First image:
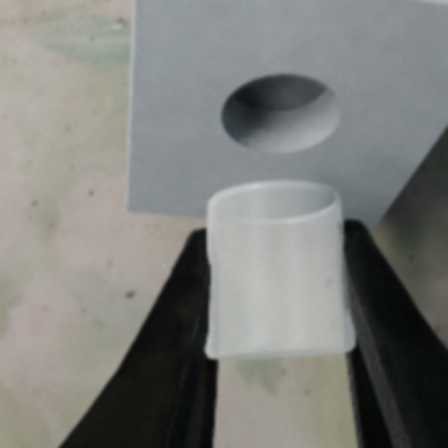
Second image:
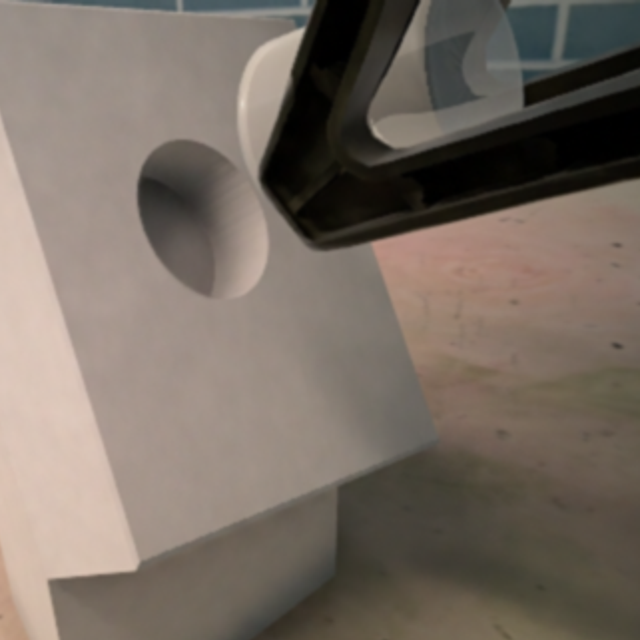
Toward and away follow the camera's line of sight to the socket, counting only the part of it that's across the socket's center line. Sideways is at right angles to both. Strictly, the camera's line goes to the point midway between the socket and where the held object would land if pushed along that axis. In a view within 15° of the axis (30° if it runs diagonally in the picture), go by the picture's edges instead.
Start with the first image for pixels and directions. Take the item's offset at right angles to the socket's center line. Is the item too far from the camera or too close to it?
Too close to the camera, by 3.7 mm.
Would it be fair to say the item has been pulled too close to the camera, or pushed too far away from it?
pulled
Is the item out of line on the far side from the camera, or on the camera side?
On the camera side, 3.7 mm.
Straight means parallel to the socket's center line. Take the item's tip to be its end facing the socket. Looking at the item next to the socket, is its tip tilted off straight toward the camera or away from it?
Its tip is tilted off toward the camera.
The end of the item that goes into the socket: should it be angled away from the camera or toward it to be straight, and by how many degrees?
Away from the camera, 14°
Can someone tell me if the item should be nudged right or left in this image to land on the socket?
It should be nudged right.
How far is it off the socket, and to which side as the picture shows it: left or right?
2.8 mm to the left
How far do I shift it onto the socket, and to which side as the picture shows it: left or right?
2.8 mm to the right
